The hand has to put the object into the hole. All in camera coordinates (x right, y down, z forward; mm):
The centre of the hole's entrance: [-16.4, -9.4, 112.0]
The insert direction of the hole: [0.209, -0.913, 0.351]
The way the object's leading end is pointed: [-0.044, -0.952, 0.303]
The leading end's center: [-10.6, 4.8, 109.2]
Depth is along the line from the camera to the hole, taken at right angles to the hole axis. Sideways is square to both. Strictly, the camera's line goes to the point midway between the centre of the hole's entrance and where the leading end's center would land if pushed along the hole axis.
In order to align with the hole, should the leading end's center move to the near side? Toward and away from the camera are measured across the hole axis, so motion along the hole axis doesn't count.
Yes

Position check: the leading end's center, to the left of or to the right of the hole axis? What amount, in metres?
Right, 0.0090 m

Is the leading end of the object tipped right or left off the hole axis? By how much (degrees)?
Left, 15.0°
